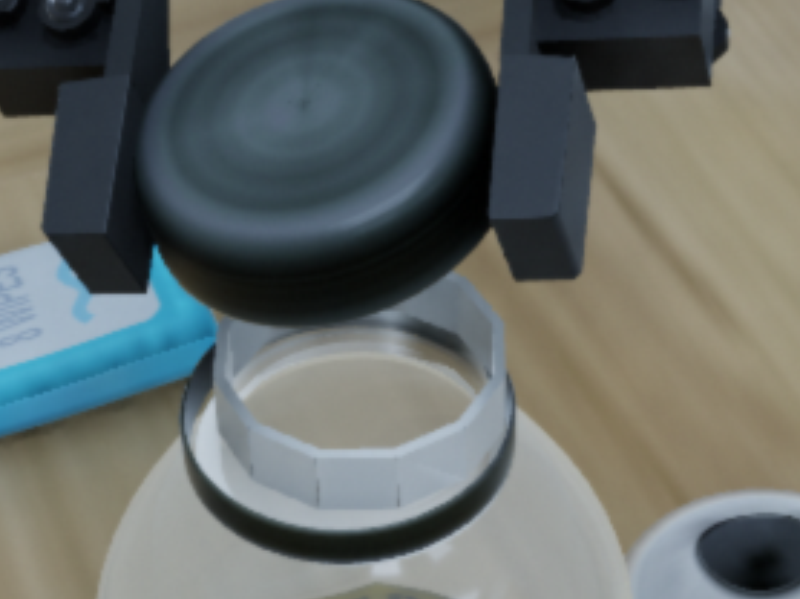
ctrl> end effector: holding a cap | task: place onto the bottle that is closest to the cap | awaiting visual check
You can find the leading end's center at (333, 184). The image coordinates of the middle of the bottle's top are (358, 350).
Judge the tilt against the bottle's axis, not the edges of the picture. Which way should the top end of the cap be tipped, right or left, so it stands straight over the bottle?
It should be tipped right.
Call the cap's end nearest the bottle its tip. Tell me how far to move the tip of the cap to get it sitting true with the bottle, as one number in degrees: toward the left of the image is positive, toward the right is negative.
13°
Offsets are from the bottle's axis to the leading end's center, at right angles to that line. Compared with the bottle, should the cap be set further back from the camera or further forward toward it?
Further back
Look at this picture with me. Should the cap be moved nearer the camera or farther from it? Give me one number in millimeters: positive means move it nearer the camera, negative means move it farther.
-2 mm
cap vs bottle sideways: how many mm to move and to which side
2 mm, right
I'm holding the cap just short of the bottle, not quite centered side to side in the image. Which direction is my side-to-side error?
Leftward.
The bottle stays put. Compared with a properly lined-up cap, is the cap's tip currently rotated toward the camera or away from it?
The tip is rotated 5° away from the camera.
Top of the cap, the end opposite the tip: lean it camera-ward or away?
Away
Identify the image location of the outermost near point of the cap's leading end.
(343, 325)
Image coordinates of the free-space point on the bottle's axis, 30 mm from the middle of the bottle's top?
(350, 159)
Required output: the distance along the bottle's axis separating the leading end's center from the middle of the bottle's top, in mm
28
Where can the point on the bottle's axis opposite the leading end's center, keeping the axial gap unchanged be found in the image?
(351, 174)
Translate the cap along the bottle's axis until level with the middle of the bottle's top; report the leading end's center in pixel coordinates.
(342, 360)
